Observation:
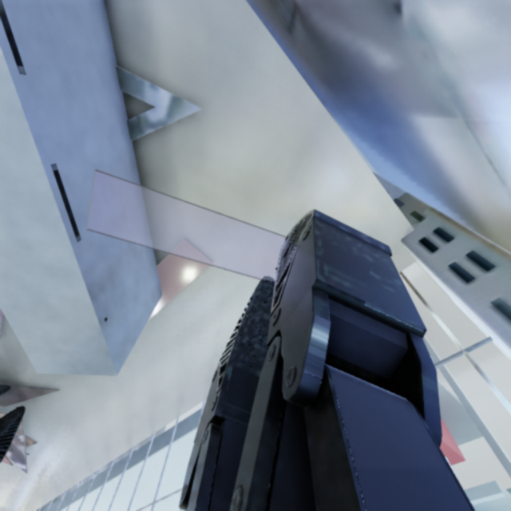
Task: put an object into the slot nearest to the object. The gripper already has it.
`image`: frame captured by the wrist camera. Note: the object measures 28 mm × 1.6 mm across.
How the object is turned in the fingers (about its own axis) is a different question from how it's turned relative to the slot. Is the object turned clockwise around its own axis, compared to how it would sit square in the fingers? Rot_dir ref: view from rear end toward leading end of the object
Yes
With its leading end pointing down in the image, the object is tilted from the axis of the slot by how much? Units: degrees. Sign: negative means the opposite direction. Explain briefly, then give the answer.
Leading end at (91, 201)
50 mm back along its center line: (206, 238)
If it were straight, that would be at (210, 202)
The difference has a component of 37.0 px down in the image
At about 2.27 px/mm, that's 37.0 / 2.27 = 16.3 mm
Its rear end leans asin(16.3 / 50) = 19° that way, so its leading end points up in the image
So: -19
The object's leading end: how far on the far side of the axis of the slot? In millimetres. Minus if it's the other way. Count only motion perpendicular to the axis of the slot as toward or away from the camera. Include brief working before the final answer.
Leading end at (91, 201), slot at (67, 205)
Gap along the axis ≈ 11.4 mm
Pushed straight in, it lands at (64, 200)
Its miss has a component of 2.4 px closer to the camera
Scale that way ≈ 1.71 px/mm
Offset = 2.4 / 1.71 = 1.4 mm
So: -1.4
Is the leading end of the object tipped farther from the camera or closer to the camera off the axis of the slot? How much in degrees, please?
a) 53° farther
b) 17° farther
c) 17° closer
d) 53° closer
c
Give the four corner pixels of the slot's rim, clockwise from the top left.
(53, 170), (57, 169), (79, 235), (76, 237)
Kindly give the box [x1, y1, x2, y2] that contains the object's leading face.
[86, 169, 96, 229]
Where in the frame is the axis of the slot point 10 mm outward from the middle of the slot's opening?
(90, 205)
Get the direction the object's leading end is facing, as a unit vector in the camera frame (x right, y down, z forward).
[-0.91, -0.29, -0.30]
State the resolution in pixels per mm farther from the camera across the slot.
1.7
